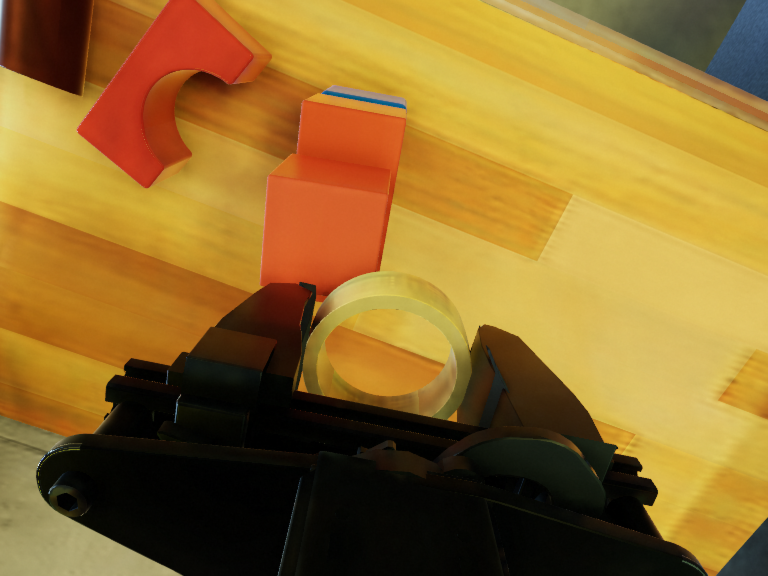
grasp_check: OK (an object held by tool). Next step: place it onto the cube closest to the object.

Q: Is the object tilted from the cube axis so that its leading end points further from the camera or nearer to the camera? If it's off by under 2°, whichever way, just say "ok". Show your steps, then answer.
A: Leading end at (387, 342)
10 mm back along its center line: (387, 361)
If it were straight, that would be at (387, 361)
The difference has a component of 0.4 px further from the camera
At about 3.54 px/mm, that's 0.4 / 3.54 = 0.1 mm
Its rear end leans asin(0.1 / 10) = 1° that way, so its leading end points nearer to the camera
So: ok
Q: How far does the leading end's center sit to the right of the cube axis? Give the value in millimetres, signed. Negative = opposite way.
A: 21.4
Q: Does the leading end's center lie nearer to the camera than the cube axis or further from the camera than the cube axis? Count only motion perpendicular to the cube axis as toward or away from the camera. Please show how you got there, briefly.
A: Leading end at (387, 342), cube at (321, 242)
Gap along the axis ≈ 0.7 mm
Pushed straight on, it lands at (387, 341)
Its miss has a component of 84.5 px further from the camera
Scale that way ≈ 3.58 px/mm
Offset = 84.5 / 3.58 = 23.6 mm
So: further
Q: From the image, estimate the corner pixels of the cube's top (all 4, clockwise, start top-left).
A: (266, 174), (389, 194), (371, 305), (258, 287)
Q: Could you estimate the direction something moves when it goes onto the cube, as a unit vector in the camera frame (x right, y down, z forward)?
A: [0.03, -0.38, 0.92]
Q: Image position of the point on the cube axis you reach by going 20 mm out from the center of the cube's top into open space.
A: (309, 271)
